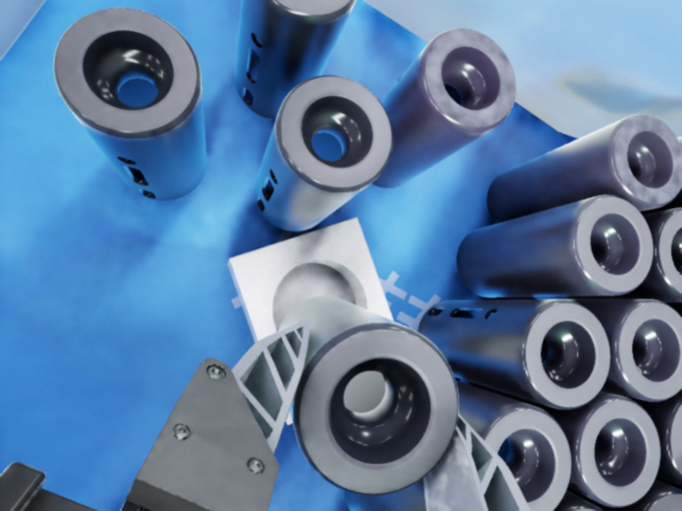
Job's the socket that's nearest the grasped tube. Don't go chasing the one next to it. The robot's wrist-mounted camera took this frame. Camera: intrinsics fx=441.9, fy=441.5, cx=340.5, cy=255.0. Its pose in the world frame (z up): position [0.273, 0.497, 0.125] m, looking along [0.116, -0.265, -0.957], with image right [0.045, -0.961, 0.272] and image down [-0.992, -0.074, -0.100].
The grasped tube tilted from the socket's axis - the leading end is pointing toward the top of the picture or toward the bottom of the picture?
up
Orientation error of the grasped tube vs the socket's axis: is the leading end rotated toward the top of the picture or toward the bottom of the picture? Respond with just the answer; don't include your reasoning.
up
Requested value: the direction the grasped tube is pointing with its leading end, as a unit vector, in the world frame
[0.09, -0.08, -0.99]
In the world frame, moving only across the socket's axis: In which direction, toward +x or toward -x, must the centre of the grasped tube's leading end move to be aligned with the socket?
+x
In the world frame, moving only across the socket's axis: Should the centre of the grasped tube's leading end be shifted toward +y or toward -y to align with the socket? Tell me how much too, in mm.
+y, 1 mm
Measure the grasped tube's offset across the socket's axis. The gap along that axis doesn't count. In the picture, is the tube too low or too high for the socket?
It's too low in the picture.
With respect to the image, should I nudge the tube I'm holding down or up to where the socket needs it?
up
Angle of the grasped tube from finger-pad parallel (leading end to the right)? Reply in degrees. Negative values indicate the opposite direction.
-1
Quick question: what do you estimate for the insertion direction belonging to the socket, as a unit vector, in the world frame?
[0.00, 0.00, -1.00]
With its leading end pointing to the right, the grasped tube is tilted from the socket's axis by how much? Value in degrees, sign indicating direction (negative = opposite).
+5
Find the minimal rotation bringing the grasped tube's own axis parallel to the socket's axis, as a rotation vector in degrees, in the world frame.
[5, 5, 0]
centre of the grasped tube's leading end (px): [324, 343]
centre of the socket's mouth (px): [321, 308]
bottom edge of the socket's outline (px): [321, 357]
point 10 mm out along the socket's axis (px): [325, 308]
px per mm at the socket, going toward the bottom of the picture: 1.8
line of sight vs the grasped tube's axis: 14°
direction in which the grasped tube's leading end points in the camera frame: [-0.19, 0.01, 0.98]
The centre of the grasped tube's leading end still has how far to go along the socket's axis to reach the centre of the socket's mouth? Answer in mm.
Unclear from nearly end-on: roughly 0 to 20 mm. A side view would help.
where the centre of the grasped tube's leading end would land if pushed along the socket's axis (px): [320, 341]
